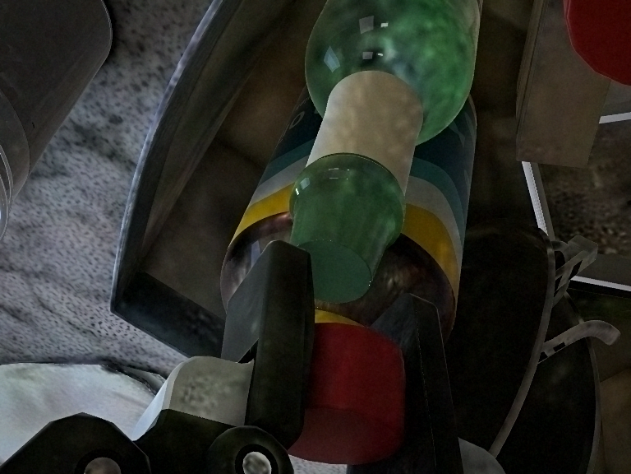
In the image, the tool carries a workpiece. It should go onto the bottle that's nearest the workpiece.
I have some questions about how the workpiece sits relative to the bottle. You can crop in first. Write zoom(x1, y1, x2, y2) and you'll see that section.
zoom(220, 94, 600, 474)
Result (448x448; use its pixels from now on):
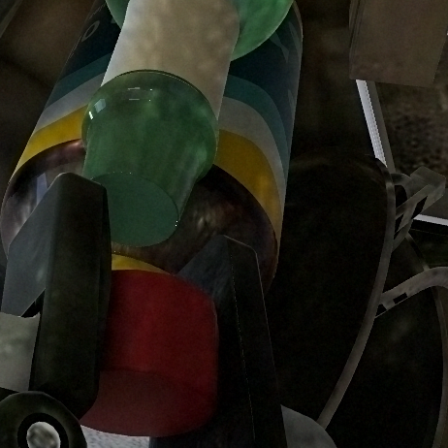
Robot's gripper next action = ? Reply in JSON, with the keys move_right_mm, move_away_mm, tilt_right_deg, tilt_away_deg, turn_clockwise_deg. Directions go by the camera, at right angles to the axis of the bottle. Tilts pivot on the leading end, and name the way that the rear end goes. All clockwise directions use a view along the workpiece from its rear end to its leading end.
{"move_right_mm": -5.9, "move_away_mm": 3.3, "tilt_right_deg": -8, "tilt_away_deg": -8, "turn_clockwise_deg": 0}
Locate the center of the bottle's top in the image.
(127, 211)
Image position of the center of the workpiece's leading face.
(138, 310)
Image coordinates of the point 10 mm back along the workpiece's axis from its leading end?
(132, 373)
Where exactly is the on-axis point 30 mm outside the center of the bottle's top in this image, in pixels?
(83, 358)
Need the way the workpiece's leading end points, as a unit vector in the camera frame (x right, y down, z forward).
[0.11, -0.78, 0.61]
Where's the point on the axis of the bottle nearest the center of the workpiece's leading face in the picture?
(96, 311)
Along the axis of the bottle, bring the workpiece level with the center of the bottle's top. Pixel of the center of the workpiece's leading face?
(164, 207)
